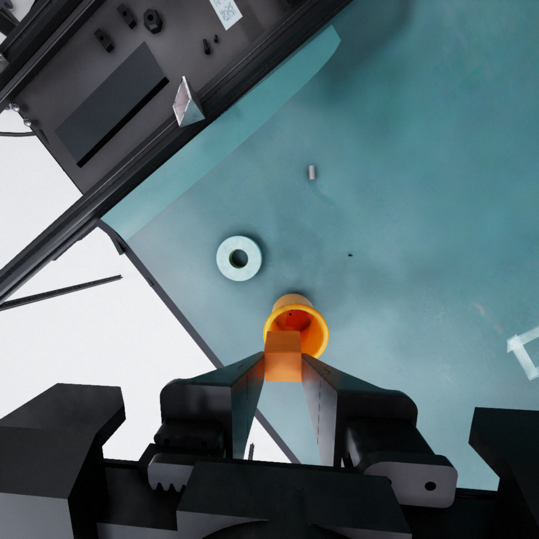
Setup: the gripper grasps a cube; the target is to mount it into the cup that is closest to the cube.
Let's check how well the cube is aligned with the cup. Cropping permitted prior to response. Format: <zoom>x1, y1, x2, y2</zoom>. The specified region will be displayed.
<zoom>220, 270, 350, 400</zoom>
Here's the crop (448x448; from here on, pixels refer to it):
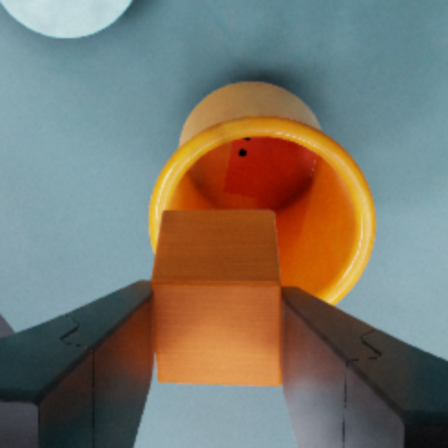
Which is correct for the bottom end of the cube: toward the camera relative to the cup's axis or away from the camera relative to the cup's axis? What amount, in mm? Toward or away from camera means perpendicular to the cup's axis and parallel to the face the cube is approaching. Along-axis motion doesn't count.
toward, 5 mm
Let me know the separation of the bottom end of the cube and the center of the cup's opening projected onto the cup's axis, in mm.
23 mm
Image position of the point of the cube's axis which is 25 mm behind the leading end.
(217, 336)
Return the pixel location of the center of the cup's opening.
(261, 227)
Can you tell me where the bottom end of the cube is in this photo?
(219, 255)
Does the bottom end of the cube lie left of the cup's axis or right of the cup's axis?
left
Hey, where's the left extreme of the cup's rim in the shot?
(165, 232)
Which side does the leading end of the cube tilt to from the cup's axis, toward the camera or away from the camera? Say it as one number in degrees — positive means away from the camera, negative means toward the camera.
-8
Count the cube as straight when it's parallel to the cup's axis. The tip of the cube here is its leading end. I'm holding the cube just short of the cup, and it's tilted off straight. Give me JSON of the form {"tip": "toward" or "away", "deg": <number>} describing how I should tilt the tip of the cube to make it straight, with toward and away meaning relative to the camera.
{"tip": "away", "deg": 8}
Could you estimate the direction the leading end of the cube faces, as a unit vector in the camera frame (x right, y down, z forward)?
[0.09, -0.30, 0.95]
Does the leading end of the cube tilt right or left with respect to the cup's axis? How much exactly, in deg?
right, 2 degrees
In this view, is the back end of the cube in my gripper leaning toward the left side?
Yes
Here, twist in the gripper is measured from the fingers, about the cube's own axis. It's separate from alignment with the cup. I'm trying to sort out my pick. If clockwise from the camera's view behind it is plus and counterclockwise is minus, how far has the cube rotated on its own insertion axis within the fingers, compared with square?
-3°
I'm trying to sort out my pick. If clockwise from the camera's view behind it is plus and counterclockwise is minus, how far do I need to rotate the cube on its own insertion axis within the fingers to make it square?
3°
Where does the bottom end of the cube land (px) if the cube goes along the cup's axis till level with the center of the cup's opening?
(219, 210)
